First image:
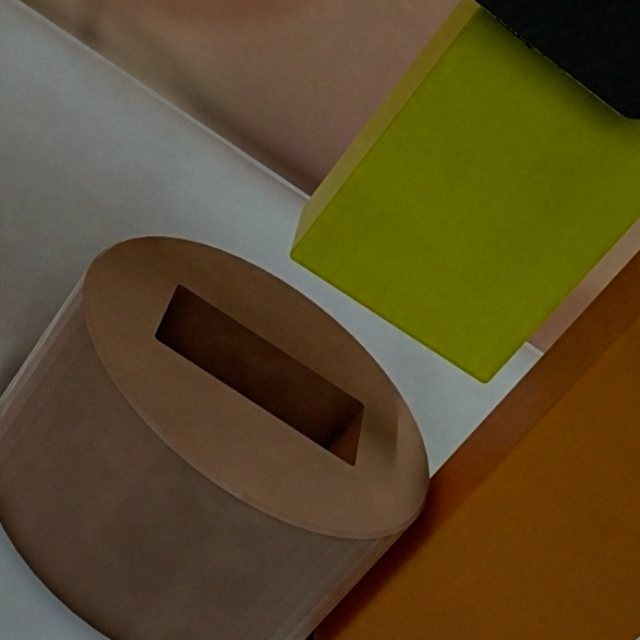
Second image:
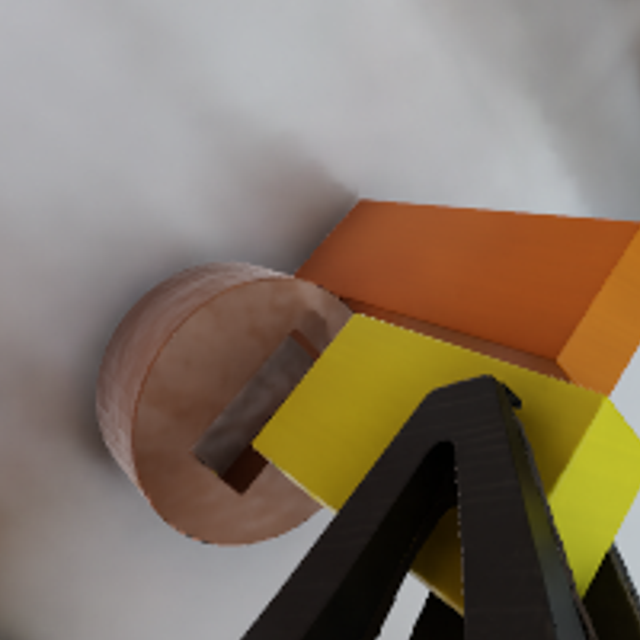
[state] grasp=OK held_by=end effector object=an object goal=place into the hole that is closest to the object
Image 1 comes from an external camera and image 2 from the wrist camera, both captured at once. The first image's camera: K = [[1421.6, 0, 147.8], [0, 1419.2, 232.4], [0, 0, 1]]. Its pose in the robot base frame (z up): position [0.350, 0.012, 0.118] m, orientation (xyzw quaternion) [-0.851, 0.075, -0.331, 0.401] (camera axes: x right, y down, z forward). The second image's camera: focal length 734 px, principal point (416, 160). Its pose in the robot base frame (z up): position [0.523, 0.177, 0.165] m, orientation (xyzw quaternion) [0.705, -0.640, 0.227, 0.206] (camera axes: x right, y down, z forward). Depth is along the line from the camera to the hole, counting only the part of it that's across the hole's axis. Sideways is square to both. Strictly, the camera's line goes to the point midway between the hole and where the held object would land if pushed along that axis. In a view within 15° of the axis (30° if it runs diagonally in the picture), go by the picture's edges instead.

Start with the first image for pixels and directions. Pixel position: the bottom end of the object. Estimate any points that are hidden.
(390, 295)
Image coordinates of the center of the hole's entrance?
(263, 372)
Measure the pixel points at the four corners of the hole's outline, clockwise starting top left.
(178, 283), (364, 404), (354, 468), (153, 337)
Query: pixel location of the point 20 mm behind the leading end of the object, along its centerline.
(488, 177)
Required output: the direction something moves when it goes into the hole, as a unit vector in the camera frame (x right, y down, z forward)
[-0.50, 0.73, 0.46]
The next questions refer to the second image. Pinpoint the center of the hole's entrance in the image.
(269, 409)
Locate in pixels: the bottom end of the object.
(328, 398)
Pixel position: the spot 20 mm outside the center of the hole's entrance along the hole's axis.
(316, 440)
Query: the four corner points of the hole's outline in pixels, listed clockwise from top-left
(295, 326), (340, 373), (241, 496), (188, 451)
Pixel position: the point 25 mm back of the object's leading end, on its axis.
(408, 440)
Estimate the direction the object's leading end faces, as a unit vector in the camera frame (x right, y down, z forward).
[-0.59, -0.01, 0.81]
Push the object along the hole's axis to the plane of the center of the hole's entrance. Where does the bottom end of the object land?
(285, 374)
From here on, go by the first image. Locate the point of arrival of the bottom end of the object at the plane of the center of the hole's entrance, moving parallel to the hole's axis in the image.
(310, 393)
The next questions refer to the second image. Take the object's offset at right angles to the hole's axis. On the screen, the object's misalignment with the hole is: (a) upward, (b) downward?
(a) upward
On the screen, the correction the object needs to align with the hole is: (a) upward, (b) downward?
(b) downward
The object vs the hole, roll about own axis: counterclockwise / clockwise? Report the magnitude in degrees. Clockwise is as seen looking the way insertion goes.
1 degree counterclockwise
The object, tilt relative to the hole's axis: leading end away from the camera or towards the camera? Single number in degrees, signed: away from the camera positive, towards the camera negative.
-1
